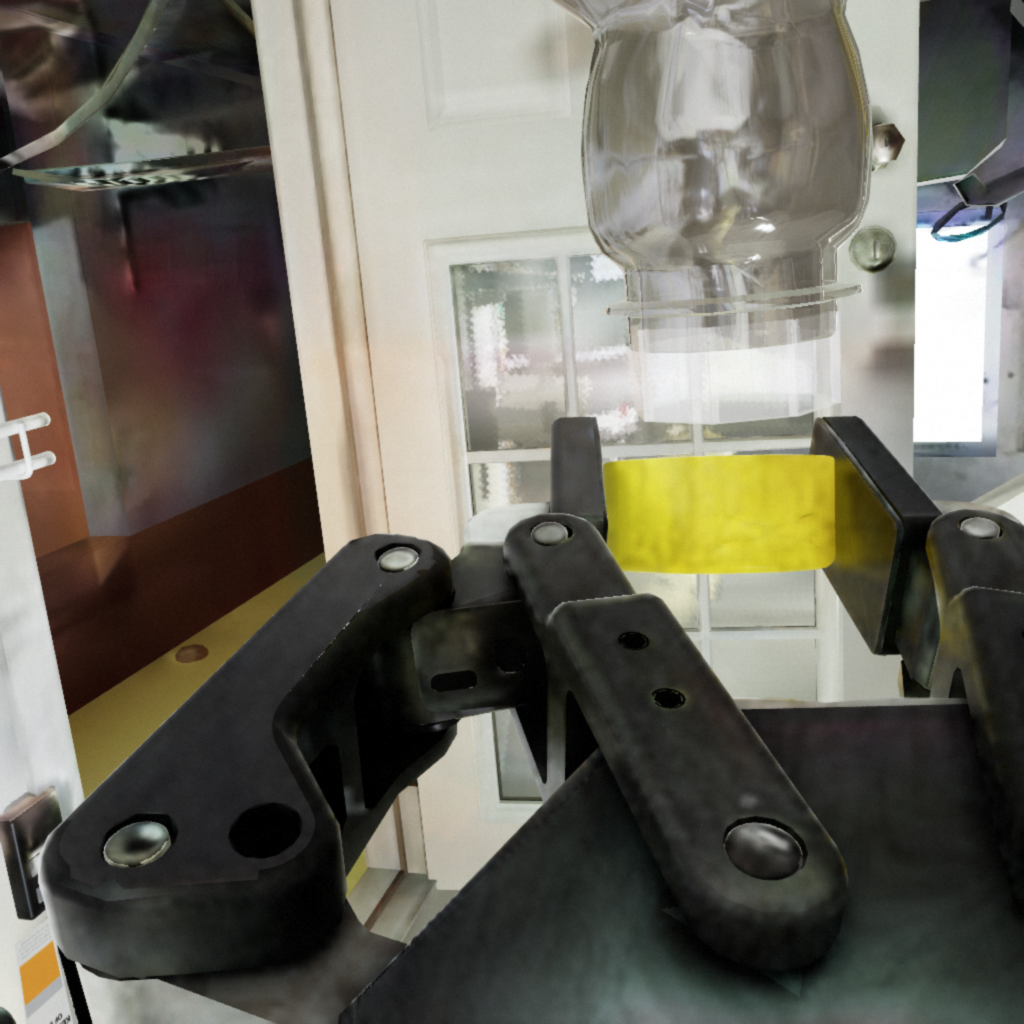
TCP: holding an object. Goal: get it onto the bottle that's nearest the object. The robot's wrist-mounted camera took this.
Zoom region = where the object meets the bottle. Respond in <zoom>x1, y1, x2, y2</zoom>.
<zoom>460, 250, 830, 620</zoom>
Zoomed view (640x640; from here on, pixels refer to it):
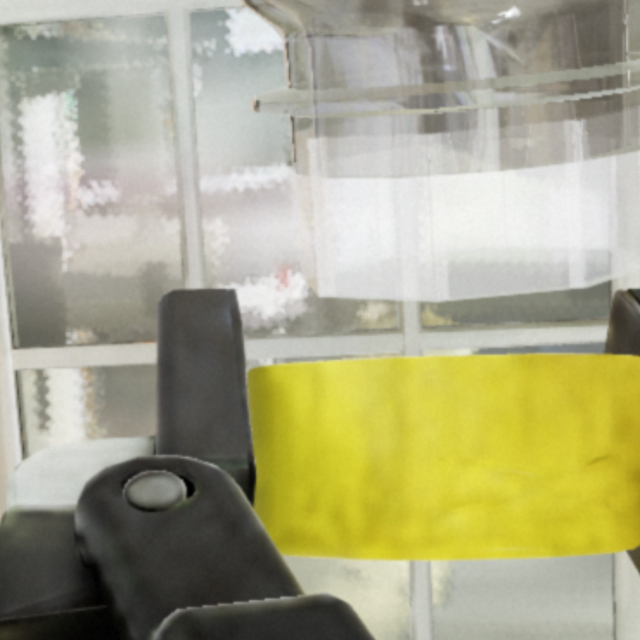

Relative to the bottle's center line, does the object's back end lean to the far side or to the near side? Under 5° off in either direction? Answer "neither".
near side

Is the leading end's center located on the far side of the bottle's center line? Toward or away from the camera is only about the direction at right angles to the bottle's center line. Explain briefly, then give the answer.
Leading end at (443, 363), bottle at (474, 272)
Gap along the axis ≈ 8.9 mm
Pushed straight on, it lands at (439, 263)
Its miss has a component of 11.8 px to the far side
Scale that way ≈ 1.74 px/mm
Offset = 11.8 / 1.74 = 6.8 mm
Answer: yes

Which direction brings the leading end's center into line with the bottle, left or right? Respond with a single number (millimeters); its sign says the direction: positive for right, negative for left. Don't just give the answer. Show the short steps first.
Leading end at (443, 363), bottle at (474, 272)
Gap along the axis ≈ 8.9 mm
Pushed straight on, it lands at (439, 263)
Its miss has a component of 34.7 px left
Scale that way ≈ 12.08 px/mm
Offset = 34.7 / 12.08 = 2.9 mm
Answer: 2.9

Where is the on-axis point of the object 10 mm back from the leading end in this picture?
(445, 477)

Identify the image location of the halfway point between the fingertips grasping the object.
(415, 372)

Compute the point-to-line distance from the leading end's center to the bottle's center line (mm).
7.3
